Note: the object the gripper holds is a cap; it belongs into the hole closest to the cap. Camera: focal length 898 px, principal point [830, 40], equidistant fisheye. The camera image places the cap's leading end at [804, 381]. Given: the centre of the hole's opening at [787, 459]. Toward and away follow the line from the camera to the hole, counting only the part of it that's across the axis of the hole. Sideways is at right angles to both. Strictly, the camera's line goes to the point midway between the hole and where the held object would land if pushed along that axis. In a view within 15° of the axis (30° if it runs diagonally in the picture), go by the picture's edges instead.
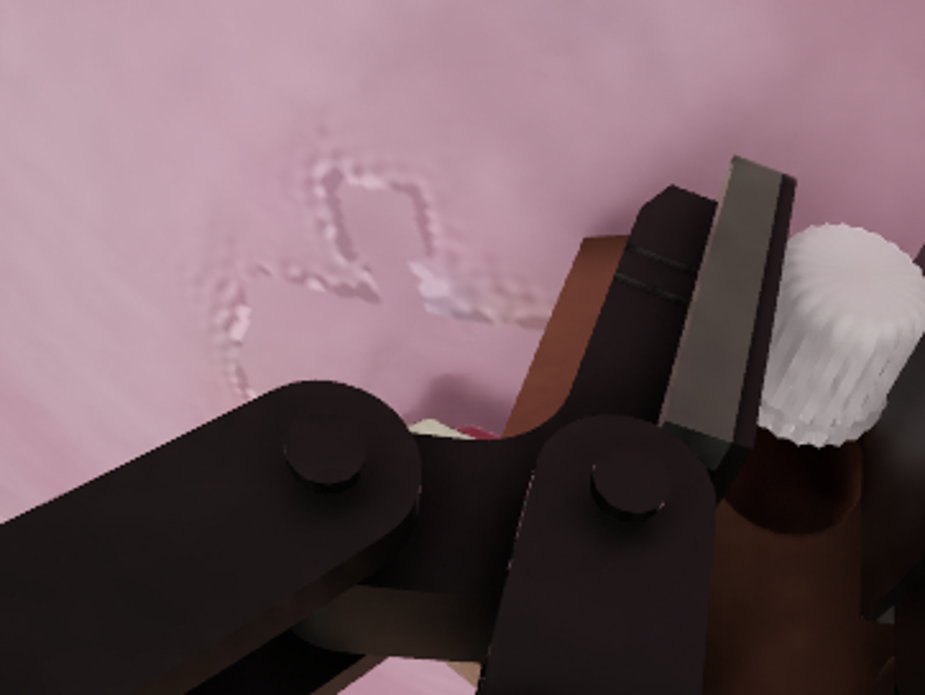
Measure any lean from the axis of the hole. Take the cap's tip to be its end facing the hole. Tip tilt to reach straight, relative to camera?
9° away from the camera.

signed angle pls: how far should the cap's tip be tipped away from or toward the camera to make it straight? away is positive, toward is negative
+9°

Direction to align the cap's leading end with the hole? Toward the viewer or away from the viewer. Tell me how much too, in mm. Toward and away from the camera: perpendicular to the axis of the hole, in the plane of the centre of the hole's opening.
Toward, 4.0 mm

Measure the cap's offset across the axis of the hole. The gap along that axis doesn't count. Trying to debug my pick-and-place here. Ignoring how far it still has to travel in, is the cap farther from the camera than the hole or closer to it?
Farther

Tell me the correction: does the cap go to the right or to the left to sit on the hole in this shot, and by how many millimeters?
To the right, 3.5 millimeters

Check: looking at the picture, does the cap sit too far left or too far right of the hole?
Too far left
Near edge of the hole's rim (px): [744, 519]
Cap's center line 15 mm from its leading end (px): [853, 287]
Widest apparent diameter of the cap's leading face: 165 px
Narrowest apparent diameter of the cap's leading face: 118 px
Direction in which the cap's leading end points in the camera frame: [-0.34, 0.83, 0.44]
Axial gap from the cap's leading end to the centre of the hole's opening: 9.0 mm
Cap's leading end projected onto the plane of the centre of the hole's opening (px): [779, 418]
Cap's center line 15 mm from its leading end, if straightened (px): [854, 307]
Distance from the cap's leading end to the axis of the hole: 5.3 mm
